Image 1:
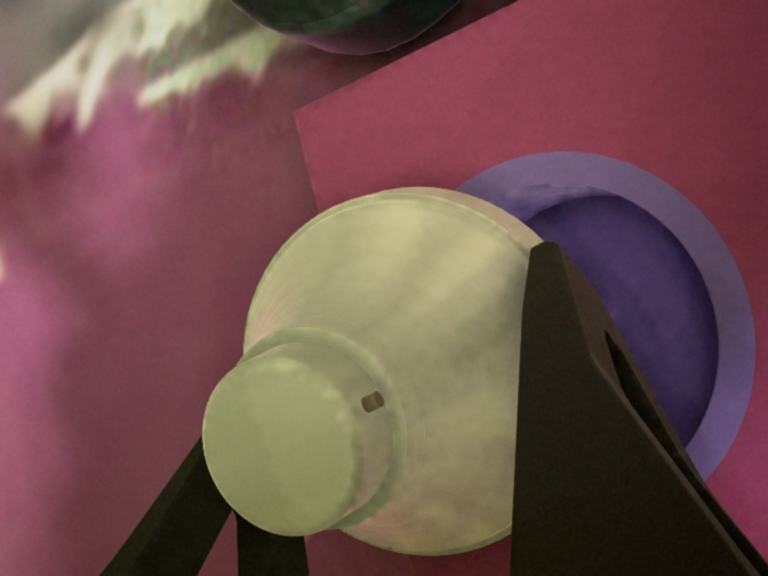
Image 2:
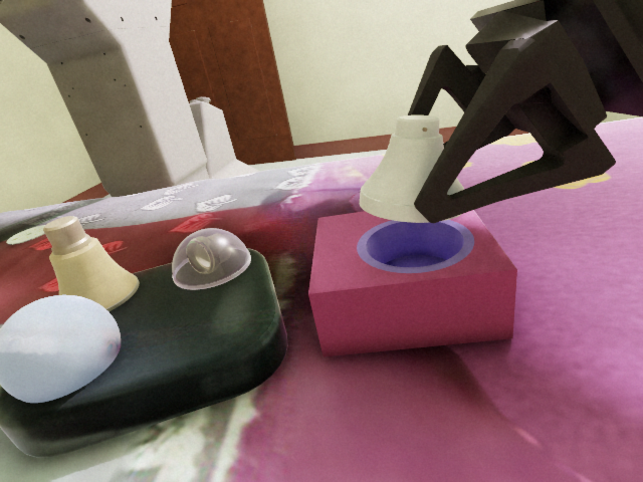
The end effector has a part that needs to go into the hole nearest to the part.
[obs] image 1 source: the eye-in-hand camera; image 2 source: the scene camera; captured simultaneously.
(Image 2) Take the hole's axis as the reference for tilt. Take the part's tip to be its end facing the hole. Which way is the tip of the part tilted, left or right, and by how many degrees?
Left, 8.2 degrees
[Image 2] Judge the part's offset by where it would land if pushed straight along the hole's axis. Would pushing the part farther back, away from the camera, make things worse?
No
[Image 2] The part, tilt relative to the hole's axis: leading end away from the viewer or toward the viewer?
toward
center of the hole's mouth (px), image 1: (551, 343)
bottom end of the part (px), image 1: (420, 366)
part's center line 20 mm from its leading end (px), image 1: (370, 395)
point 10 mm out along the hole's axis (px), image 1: (531, 346)
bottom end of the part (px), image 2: (411, 204)
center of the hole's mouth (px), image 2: (413, 241)
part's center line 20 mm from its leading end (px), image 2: (413, 169)
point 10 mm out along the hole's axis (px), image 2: (412, 227)
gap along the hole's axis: 31.0 mm
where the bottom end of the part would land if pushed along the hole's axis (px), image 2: (414, 250)
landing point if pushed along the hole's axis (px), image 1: (495, 354)
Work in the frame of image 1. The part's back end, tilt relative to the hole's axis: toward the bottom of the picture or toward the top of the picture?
down
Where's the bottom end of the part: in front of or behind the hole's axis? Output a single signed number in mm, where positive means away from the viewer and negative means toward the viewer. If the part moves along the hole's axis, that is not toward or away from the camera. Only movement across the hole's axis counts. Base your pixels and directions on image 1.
11.5
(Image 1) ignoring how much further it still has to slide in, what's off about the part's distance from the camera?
it's too far
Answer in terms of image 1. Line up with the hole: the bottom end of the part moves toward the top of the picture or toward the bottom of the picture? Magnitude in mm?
up, 0.3 mm
